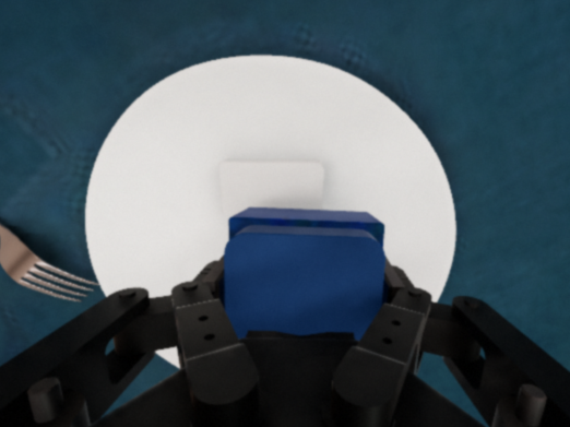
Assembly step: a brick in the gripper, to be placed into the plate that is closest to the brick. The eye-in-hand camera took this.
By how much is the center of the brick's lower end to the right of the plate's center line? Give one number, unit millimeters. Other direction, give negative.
18.4
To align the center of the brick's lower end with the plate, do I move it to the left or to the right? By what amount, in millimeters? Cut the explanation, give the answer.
18.4 mm left
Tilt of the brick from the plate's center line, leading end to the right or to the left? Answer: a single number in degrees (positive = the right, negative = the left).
1.5
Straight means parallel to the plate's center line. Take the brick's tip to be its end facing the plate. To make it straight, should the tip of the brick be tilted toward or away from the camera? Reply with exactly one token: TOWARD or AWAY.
TOWARD
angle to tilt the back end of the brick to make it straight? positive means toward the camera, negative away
-9.8°
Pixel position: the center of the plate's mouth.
(275, 258)
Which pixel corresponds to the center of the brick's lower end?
(306, 267)
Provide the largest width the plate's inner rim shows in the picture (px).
359
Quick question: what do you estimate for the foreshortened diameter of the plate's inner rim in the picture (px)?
323
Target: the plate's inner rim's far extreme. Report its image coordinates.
(256, 389)
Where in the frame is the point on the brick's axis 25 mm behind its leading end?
(305, 283)
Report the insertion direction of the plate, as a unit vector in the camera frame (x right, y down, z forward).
[-0.03, -0.34, 0.94]
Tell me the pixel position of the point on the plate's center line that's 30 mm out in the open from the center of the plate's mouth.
(267, 286)
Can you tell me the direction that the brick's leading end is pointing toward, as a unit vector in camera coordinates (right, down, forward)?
[-0.03, -0.18, 0.98]
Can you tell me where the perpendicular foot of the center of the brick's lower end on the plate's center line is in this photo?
(273, 263)
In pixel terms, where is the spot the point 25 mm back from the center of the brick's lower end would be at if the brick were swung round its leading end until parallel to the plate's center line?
(305, 292)
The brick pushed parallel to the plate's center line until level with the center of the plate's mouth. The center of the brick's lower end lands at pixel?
(307, 262)
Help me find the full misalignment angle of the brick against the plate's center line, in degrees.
9.9
